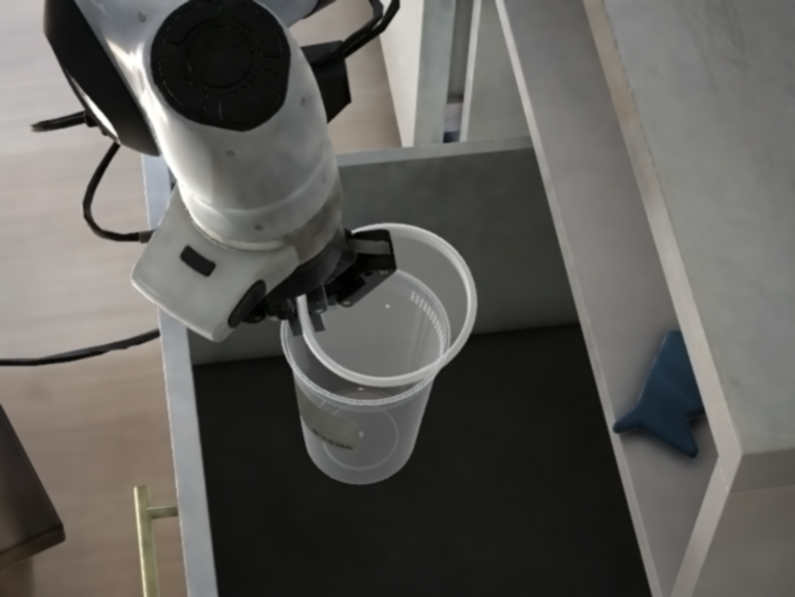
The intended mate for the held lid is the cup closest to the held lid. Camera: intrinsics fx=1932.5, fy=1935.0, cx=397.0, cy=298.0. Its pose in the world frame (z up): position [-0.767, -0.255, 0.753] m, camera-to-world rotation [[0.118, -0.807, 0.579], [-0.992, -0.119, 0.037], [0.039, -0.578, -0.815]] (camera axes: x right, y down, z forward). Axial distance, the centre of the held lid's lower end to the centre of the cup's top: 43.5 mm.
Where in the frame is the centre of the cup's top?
(365,331)
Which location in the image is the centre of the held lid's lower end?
(387,306)
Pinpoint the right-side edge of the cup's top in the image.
(450,336)
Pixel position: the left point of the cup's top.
(280,327)
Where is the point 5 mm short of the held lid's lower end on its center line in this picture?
(387,303)
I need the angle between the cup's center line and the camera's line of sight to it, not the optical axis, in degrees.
34
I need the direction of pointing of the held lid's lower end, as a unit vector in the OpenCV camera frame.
[0.08, 0.42, 0.91]
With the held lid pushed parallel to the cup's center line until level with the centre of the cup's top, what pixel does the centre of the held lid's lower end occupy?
(385,343)
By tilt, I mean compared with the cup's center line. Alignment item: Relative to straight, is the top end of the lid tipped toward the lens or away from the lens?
The top end is tipped 11° toward the lens.
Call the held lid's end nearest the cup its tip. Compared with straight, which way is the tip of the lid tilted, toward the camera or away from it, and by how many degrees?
Away from the camera, 11°
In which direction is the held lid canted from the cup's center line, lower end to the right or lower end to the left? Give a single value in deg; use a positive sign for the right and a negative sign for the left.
+6
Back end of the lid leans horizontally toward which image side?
Left
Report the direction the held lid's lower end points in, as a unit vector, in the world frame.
[0.20, -0.09, -0.98]
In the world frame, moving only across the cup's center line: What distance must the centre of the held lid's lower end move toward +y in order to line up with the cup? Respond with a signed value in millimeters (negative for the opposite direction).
+14
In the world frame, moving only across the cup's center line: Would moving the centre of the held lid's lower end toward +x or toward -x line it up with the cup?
+x
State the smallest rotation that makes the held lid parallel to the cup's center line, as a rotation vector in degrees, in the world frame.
[5, 11, 0]
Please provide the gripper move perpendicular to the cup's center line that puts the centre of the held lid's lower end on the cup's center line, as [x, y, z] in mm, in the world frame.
[7.3, 14.4, 0.0]
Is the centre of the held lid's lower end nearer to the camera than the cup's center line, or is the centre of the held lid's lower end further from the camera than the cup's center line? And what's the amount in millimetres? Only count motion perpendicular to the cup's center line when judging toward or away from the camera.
8 mm nearer
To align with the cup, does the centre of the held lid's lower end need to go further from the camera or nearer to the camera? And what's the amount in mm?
8 mm further
